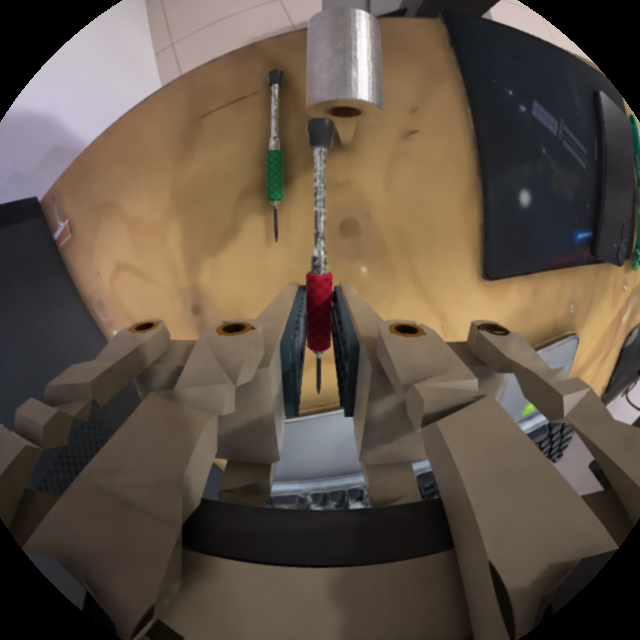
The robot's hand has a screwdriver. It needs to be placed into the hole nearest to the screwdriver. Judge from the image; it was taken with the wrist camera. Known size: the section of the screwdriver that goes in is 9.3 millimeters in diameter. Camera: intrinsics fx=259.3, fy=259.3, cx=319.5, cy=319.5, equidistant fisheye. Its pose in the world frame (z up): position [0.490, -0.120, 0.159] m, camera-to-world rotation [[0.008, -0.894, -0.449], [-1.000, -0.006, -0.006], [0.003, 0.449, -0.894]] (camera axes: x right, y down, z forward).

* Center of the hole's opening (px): (344,112)
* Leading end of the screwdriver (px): (320,121)
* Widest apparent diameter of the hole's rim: 35 px
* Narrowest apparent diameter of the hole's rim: 10 px
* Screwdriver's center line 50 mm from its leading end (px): (319,261)
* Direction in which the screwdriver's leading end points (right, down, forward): [0.01, -0.91, -0.41]
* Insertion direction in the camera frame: [0.01, -0.89, -0.45]
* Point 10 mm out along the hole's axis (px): (344,137)
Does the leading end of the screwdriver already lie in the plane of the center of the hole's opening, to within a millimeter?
No
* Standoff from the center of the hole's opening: 5.6 mm
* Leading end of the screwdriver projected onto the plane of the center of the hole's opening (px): (320,107)
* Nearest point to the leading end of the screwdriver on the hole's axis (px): (344,125)
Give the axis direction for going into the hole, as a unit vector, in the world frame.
[1.00, 0.00, 0.00]
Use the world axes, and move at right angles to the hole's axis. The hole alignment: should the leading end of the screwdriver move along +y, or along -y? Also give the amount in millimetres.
-y, 8.4 mm
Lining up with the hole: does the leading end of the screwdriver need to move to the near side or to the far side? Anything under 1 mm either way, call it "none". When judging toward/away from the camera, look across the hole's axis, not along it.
Far side
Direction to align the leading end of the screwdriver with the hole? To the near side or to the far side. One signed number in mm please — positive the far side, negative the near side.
5.6
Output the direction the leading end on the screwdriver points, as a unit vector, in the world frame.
[1.00, 0.00, -0.04]
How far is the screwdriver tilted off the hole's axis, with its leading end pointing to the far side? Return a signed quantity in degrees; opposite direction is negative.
2
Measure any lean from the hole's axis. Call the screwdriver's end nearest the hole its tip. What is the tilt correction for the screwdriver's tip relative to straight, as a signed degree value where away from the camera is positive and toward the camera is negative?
-2°
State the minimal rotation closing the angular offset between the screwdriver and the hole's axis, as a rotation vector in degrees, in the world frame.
[0, -2, 0]
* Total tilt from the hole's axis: 2 degrees
